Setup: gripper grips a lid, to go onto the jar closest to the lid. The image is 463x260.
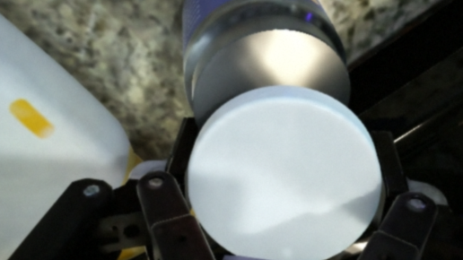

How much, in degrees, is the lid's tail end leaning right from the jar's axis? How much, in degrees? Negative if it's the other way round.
-7
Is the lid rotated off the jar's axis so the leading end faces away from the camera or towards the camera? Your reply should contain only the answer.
Away
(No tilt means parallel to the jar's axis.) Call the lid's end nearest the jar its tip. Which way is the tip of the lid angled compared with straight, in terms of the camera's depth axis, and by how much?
Away from the camera, 15°
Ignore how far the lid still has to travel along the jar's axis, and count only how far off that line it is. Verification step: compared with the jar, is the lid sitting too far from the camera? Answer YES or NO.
YES
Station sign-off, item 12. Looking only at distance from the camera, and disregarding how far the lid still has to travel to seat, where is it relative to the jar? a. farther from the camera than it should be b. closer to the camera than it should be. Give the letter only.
a
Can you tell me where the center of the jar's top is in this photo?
(273, 103)
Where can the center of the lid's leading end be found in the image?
(282, 173)
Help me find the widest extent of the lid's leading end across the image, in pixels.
186 px
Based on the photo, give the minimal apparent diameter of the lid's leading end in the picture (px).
163 px
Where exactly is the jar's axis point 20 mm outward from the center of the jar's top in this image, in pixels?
(283, 137)
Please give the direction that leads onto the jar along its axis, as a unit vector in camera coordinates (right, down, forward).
[-0.12, -0.59, 0.80]
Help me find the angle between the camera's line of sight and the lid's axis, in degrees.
30°
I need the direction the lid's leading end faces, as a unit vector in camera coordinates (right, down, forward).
[0.08, -0.41, 0.91]
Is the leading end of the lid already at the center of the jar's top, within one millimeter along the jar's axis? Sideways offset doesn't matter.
No
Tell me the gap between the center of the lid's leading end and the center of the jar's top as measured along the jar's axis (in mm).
18.1 mm
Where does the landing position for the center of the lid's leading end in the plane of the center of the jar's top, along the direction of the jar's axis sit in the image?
(274, 141)
